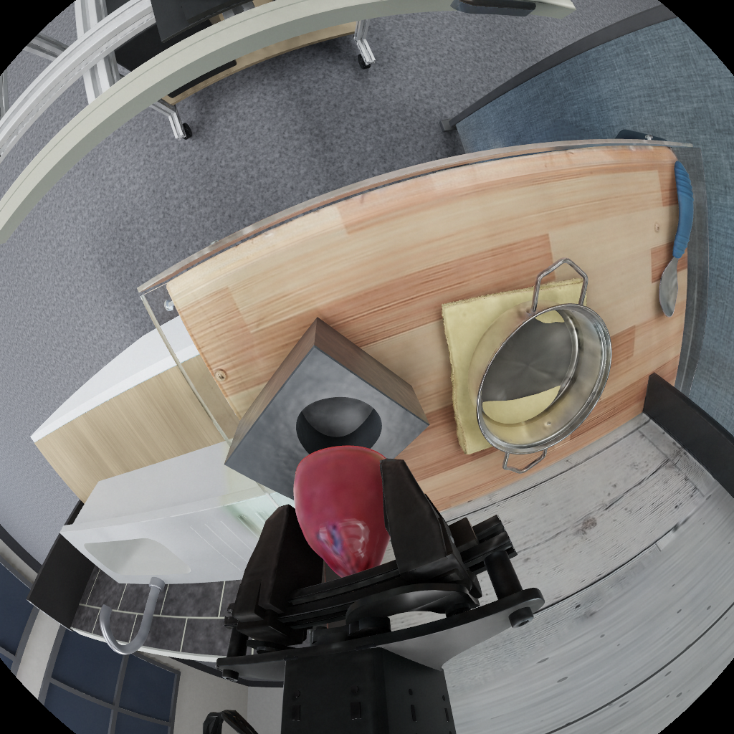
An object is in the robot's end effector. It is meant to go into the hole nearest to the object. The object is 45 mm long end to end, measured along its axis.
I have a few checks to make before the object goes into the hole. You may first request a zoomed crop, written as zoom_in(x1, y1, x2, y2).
zoom_in(220, 370, 530, 680)
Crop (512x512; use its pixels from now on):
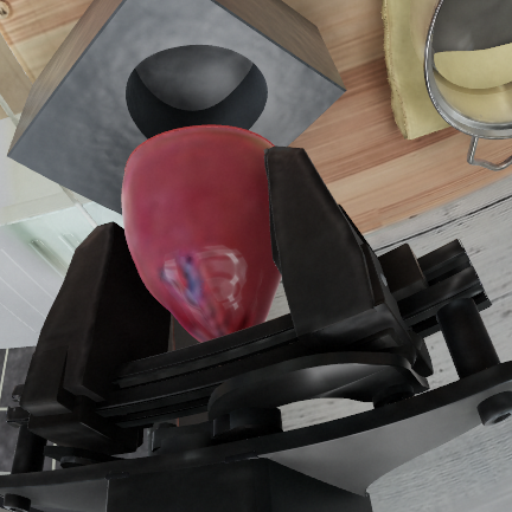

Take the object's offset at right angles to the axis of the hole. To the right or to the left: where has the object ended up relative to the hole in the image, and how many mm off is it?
To the right, 0.8 mm

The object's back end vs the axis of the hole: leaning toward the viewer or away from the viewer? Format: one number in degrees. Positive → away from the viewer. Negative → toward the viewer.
1

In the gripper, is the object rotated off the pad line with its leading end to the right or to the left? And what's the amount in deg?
0°

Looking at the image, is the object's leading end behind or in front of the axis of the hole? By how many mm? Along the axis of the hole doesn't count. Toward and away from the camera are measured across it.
2.3 mm behind

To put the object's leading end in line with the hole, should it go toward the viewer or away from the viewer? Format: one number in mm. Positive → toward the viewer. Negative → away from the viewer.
2.3
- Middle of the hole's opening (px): (196, 105)
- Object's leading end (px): (204, 186)
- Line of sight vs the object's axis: 48°
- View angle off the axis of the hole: 38°
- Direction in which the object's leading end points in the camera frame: [-0.11, -0.45, 0.88]

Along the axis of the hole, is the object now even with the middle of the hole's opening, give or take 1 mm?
No
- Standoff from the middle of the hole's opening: 31.7 mm
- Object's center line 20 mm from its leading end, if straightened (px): (209, 247)
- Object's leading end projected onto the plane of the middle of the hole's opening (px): (199, 111)
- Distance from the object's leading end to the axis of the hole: 2.4 mm
